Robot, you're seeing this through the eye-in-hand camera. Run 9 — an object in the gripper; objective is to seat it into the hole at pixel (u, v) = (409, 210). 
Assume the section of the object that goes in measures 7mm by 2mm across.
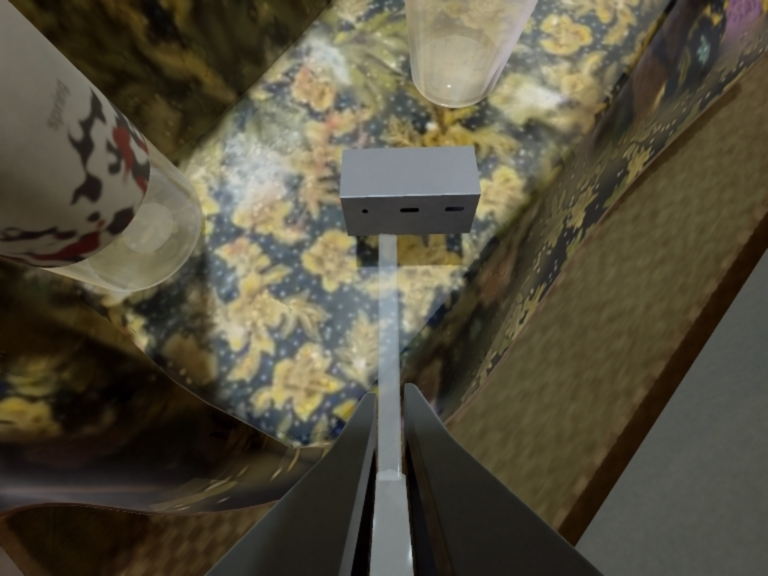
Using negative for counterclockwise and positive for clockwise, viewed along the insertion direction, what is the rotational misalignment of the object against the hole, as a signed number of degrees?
+11°
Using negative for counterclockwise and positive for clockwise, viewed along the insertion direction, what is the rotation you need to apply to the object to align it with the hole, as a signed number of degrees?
-11°
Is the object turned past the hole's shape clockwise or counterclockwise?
clockwise
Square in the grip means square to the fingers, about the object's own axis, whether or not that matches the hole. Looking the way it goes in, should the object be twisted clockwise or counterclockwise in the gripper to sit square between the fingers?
It should be twisted counterclockwise in the gripper.
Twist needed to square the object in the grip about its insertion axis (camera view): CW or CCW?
CCW
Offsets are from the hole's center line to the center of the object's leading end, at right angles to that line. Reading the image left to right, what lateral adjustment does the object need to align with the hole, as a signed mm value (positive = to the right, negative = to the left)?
+9.0 mm
